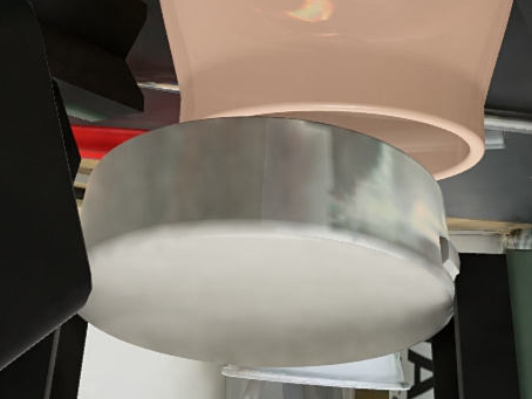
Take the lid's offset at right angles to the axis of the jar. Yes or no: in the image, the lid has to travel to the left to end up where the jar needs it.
No

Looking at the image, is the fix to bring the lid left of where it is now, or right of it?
The fix is to bring it right.

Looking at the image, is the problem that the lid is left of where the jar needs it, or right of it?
It's left of it.

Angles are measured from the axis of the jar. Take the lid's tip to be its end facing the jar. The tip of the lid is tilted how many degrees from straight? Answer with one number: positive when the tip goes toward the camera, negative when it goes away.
-14.0°

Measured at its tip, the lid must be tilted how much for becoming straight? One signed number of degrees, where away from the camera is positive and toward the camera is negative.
-14.0°
